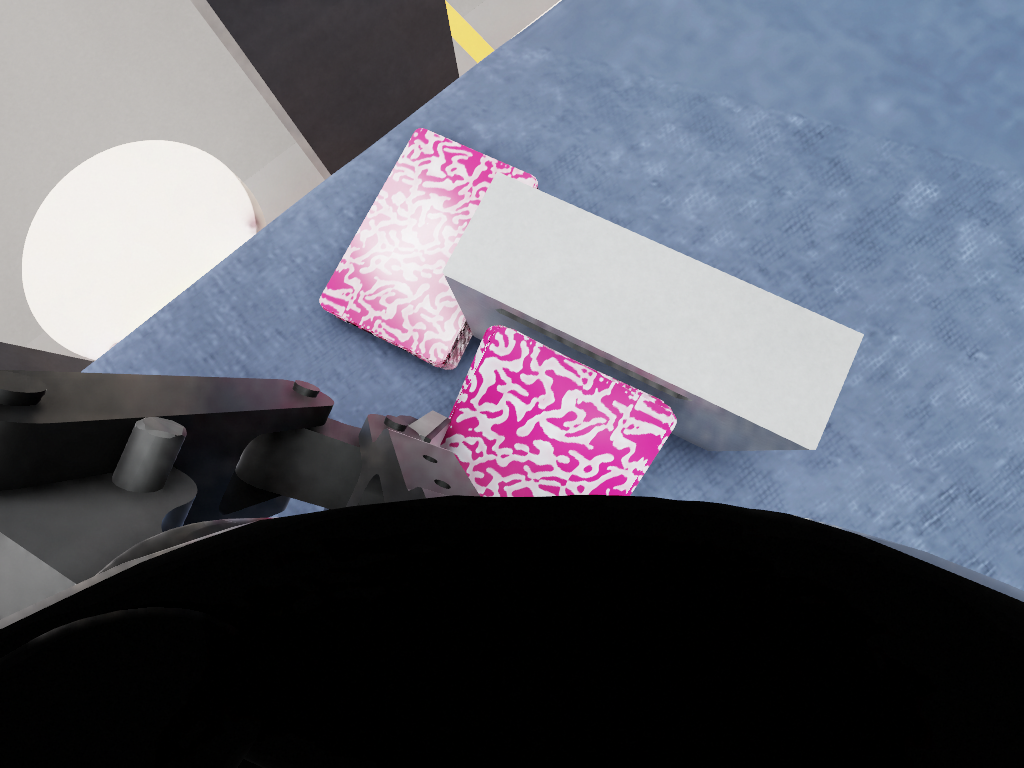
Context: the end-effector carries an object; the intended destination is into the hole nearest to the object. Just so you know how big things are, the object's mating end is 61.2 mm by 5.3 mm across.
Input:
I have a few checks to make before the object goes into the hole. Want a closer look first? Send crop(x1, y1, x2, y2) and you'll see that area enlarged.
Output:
crop(440, 220, 850, 630)
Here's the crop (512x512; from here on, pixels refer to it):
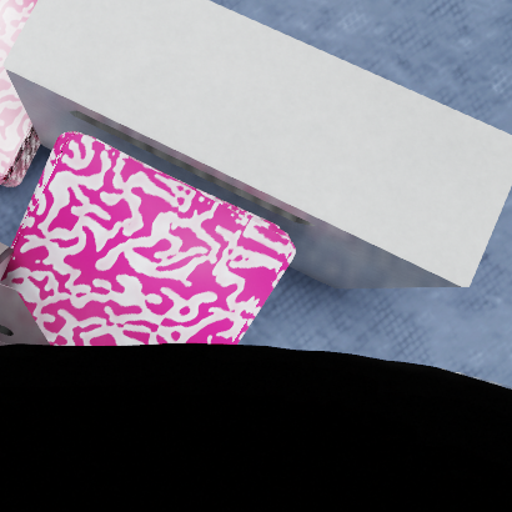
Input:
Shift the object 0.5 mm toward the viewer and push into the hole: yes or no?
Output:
No. Tilt the object's rear end 21° toward the viewer, pivoting on its leading end. Roll it 7° anticlockwise, as seen from its rear end. Then make that move, and push it straight in.
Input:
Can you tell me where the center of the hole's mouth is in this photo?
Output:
[187, 167]
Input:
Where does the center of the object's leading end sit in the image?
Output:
[183, 179]
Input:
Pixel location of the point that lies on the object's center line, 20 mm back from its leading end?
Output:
[144, 252]
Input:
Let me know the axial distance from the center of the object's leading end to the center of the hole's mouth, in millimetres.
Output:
2.9 mm
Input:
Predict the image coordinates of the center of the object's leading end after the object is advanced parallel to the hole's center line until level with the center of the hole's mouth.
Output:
[189, 168]
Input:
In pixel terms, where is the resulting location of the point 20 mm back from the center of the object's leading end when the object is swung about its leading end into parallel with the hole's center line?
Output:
[145, 256]
